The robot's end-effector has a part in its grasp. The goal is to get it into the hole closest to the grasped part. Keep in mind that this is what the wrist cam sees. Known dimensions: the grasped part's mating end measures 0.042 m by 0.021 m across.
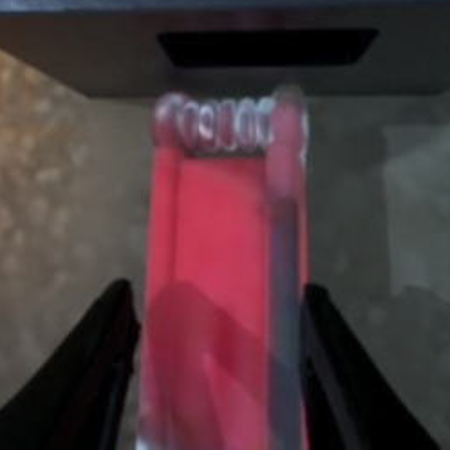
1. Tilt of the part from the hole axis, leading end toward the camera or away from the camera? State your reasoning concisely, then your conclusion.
If it were straight, the part would be seen about 76° from end-on
It's seen about 74° from end-on
Its back end leans 76 - 74 = 2° toward the camera, so its leading end points away from the camera
Answer: away

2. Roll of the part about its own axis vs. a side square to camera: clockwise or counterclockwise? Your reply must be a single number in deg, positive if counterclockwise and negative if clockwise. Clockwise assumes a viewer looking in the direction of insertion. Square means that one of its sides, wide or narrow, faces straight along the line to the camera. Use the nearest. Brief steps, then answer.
Across its leading end, its midline runs from (167, 94) to (302, 85)
Square to the camera, that would run from (160, 88) to (302, 91)
So it's rolled about 18° counterclockwise
Answer: +18

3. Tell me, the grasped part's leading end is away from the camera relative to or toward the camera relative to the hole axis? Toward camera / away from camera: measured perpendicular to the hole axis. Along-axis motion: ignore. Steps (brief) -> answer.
Leading end at (231, 89), hole at (264, 50)
Gap along the axis ≈ 1.8 mm
Pushed straight in, it lands at (231, 84)
Its miss has a component of 32.4 px away from the camera
Scale that way ≈ 1.14 px/mm
Offset = 32.4 / 1.14 = 28.4 mm
Answer: away

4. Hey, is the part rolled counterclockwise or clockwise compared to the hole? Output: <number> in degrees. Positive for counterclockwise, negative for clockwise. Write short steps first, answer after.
Across its leading end, its midline runs from (167, 94) to (302, 85)
Matched to the hole, that would run from (161, 89) to (302, 90)
So it's rolled about 14° counterclockwise
Answer: +14

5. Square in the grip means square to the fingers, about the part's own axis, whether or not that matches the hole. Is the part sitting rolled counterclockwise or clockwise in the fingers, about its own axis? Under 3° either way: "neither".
counterclockwise

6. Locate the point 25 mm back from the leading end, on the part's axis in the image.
(229, 176)

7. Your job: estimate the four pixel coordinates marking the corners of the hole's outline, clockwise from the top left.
(152, 32), (383, 27), (354, 65), (175, 68)

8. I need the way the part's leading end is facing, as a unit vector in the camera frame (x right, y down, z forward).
[0.02, -0.98, 0.19]

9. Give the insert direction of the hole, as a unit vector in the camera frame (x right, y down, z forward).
[0.01, -0.99, 0.16]
